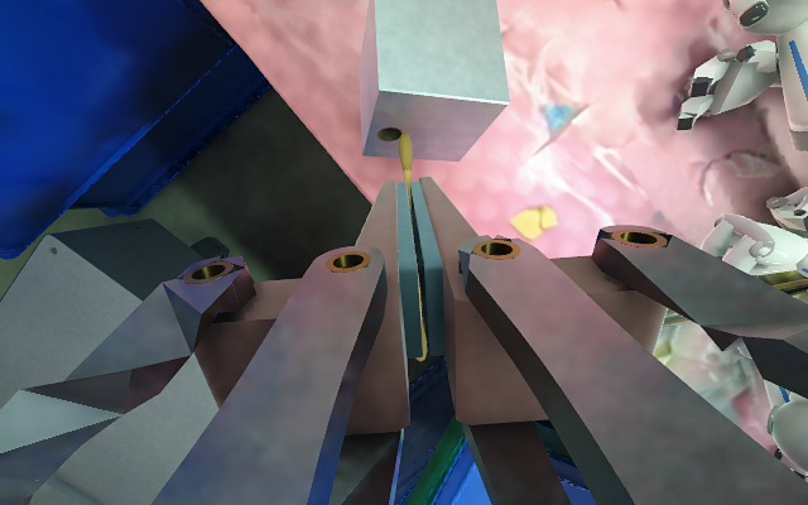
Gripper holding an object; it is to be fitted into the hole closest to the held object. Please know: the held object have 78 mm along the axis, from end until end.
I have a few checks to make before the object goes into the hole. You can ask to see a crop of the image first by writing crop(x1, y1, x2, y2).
crop(330, 110, 470, 250)
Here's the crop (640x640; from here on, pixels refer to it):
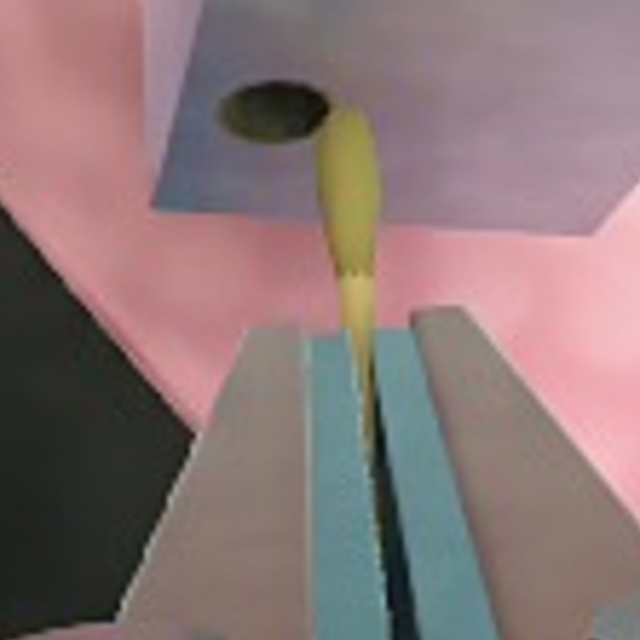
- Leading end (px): (342,108)
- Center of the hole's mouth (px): (275,113)
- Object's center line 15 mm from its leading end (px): (356,300)
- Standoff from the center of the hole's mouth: 1.8 mm
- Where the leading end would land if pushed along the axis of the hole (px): (340,87)
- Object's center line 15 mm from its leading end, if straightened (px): (354,291)

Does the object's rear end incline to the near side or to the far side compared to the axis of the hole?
Far side

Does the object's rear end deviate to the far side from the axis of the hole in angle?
Yes

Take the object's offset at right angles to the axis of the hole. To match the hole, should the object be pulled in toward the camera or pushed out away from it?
Pushed out

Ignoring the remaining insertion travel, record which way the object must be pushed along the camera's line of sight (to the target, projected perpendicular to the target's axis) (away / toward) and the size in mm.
Away, 3.0 mm
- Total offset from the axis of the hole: 6.0 mm
